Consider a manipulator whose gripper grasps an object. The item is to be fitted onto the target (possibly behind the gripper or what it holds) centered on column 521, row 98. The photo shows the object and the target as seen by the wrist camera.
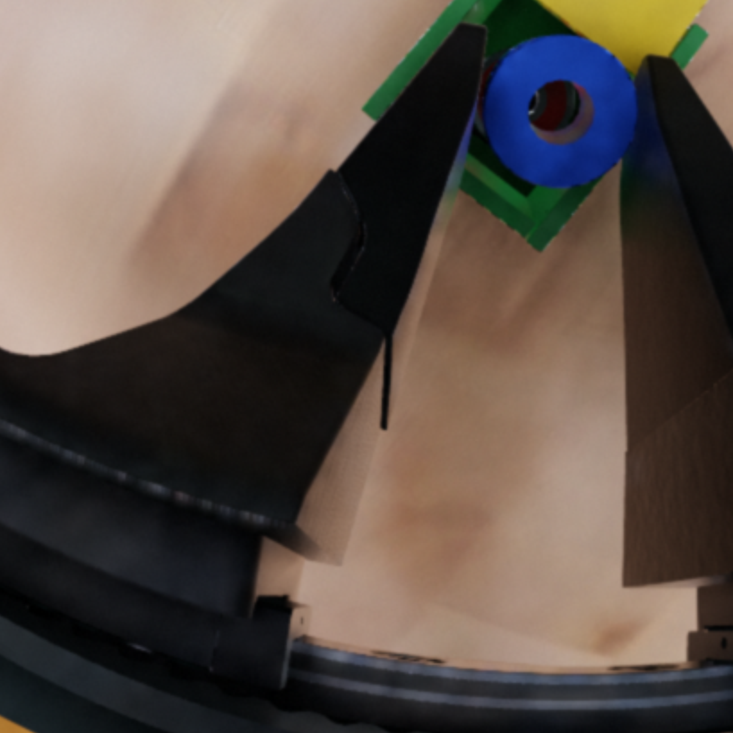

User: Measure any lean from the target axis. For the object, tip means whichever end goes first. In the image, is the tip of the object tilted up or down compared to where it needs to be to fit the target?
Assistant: up

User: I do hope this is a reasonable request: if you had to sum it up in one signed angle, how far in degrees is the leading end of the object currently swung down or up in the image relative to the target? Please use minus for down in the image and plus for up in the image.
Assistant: +5°

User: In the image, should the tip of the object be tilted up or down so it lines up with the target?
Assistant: down

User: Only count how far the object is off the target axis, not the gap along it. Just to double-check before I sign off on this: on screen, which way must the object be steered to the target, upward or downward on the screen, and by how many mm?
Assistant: Upward, 0.8 mm

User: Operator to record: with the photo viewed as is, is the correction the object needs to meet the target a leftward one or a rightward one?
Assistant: Leftward

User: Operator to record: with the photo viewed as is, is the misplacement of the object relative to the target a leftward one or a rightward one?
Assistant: Rightward

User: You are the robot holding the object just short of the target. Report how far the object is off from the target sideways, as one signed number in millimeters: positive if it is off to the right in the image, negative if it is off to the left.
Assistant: +3.4 mm
